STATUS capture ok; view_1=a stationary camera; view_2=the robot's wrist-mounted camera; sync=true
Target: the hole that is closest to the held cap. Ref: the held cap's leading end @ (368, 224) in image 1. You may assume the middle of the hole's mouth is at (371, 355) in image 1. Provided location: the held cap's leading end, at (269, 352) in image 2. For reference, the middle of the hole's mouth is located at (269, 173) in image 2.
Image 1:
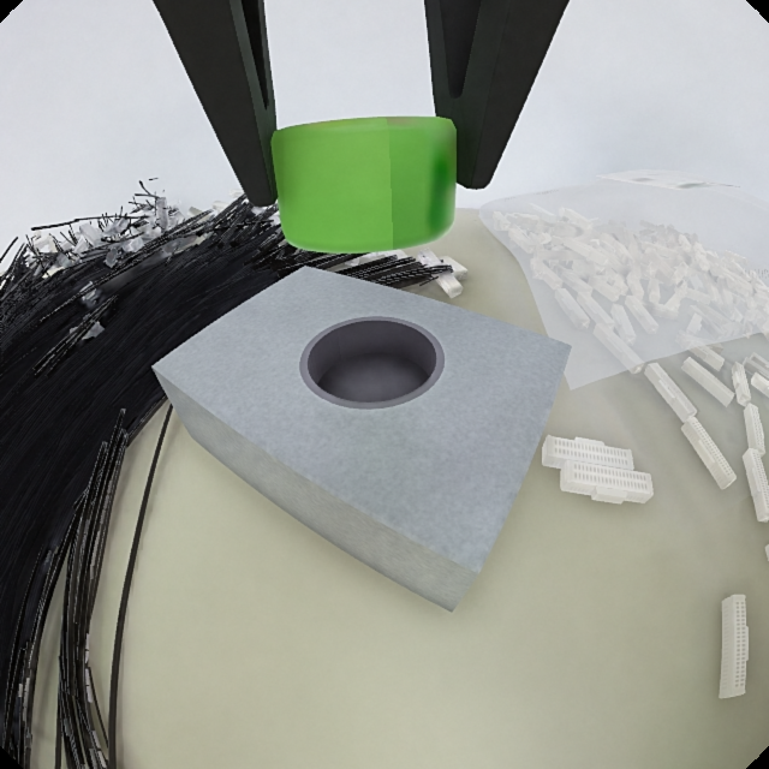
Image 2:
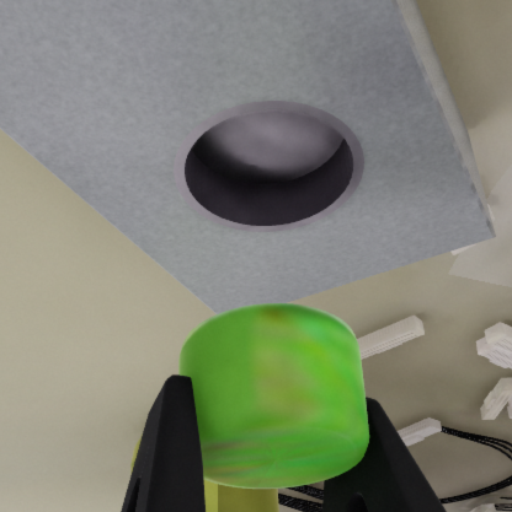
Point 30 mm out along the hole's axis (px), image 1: (363, 237)
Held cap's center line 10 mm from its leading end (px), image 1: (365, 169)
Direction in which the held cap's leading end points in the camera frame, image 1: [0.04, 0.75, 0.66]
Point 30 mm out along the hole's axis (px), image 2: (278, 310)
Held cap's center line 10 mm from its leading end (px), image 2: (272, 405)
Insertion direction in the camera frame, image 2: [-0.05, -0.85, 0.53]
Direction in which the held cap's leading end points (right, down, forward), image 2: [-0.05, -0.83, 0.55]
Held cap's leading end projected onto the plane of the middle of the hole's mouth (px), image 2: (260, 194)
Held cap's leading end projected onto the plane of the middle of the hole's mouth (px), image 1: (377, 371)
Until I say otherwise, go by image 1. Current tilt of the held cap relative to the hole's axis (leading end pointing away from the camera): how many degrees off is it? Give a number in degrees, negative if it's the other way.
-2
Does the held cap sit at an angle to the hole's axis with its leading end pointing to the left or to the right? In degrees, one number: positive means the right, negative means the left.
1
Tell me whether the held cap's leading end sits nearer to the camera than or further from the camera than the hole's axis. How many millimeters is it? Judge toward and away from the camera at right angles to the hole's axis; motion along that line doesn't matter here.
6.1 mm nearer
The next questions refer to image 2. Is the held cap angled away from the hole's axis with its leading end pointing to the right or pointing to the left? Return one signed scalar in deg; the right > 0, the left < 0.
0
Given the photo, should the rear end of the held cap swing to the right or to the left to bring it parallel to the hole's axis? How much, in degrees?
0°
